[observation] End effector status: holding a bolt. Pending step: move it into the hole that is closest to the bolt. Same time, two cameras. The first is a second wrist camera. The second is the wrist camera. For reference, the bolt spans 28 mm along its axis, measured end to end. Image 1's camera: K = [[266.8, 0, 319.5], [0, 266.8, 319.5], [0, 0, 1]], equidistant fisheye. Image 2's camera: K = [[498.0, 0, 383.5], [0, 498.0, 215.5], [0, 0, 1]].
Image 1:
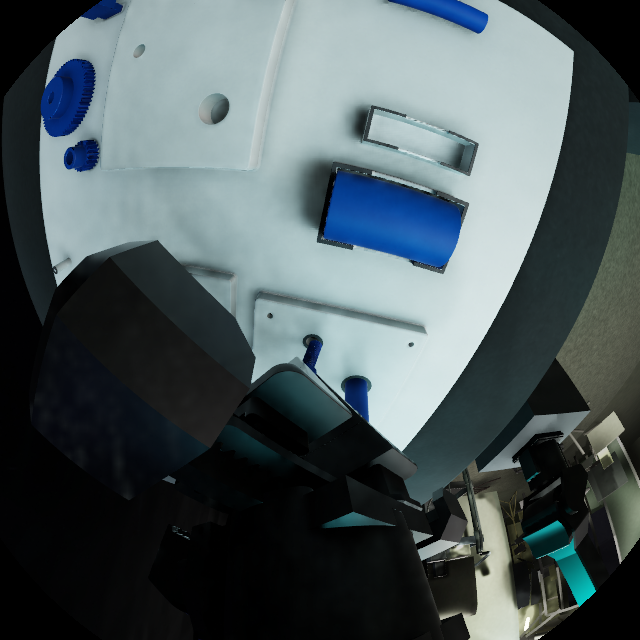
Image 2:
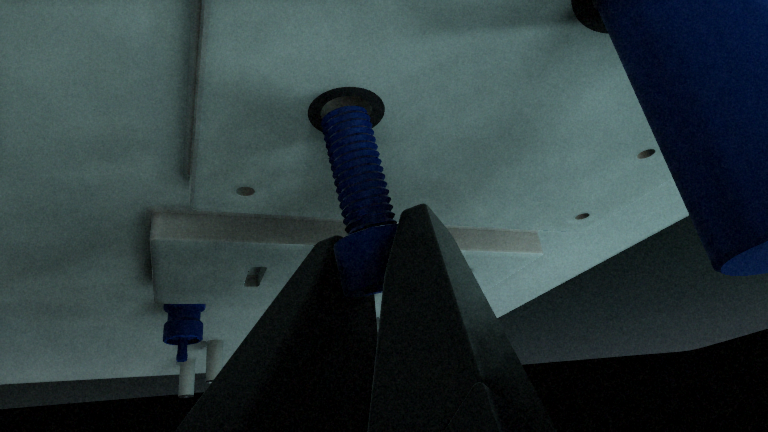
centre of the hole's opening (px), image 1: (312, 342)
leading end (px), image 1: (315, 344)
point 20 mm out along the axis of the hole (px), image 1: (309, 363)
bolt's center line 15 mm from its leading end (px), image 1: (308, 362)
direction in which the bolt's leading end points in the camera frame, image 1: [0.26, -0.65, 0.72]
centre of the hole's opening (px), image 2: (346, 113)
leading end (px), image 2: (344, 118)
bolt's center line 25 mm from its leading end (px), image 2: (380, 265)
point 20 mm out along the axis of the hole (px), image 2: (358, 217)
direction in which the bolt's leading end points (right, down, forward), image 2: [-0.24, -0.94, 0.25]
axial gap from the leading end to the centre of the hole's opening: 2.8 mm
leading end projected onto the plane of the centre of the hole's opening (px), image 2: (343, 104)
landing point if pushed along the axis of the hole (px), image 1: (316, 341)

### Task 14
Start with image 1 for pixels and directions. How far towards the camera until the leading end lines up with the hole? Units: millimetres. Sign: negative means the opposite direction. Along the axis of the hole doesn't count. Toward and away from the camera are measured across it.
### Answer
-1.1

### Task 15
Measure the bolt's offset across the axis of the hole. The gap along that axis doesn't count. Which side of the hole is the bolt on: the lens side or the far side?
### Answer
the lens side

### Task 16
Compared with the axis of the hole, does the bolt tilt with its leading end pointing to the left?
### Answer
no

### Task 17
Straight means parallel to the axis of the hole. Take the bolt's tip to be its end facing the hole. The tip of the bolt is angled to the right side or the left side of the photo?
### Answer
It is angled to the right side.

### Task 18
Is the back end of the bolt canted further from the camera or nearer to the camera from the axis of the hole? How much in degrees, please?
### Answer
further, 10°

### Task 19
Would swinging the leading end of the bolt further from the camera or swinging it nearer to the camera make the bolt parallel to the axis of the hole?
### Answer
further

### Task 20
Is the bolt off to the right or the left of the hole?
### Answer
It's off to the right.

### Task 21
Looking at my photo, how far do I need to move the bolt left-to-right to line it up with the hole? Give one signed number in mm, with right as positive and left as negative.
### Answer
-2.1 mm

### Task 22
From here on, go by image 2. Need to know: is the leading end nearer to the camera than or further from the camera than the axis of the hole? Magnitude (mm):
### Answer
nearer, 2.3 mm

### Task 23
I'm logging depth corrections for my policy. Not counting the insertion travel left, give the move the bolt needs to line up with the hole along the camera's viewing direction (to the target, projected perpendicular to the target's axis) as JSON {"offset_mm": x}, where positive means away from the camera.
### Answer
{"offset_mm": 2.3}
